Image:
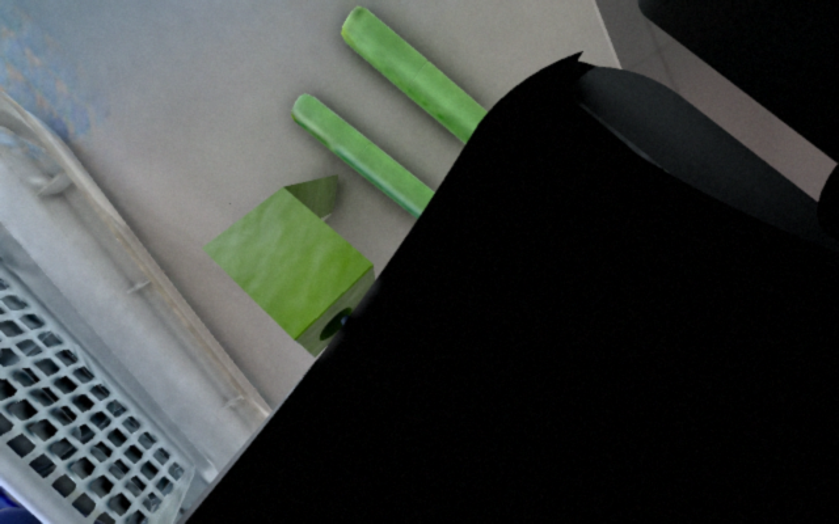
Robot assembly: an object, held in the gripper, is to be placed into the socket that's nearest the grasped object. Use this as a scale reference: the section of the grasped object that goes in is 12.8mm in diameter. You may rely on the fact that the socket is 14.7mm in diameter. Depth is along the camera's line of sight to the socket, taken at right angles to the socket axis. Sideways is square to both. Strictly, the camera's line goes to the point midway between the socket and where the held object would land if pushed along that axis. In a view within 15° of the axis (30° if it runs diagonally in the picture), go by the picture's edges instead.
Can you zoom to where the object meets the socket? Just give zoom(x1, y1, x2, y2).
zoom(280, 230, 420, 370)
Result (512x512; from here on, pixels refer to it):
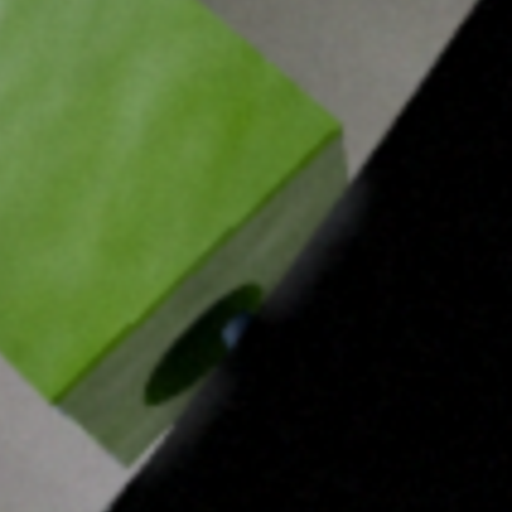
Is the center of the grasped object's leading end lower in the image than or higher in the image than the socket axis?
higher
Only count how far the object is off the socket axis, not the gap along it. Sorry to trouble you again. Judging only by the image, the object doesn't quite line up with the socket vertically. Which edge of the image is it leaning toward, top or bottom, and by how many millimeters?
Top, 3.2 mm
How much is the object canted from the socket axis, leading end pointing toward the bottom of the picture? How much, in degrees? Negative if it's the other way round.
1
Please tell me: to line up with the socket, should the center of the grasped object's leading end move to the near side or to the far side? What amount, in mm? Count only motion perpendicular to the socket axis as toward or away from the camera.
far side, 7.6 mm
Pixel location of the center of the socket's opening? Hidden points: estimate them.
[204, 344]
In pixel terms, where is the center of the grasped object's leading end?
[235, 323]
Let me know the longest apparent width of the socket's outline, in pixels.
166 px
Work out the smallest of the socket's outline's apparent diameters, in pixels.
47 px
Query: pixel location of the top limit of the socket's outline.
[262, 285]
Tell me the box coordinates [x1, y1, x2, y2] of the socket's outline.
[142, 282, 263, 406]
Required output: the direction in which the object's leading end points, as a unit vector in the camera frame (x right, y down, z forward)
[-0.76, -0.61, 0.23]
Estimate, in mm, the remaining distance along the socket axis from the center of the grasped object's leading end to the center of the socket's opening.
3.0 mm
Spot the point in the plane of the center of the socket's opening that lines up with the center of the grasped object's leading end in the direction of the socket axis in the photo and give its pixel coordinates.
[211, 300]
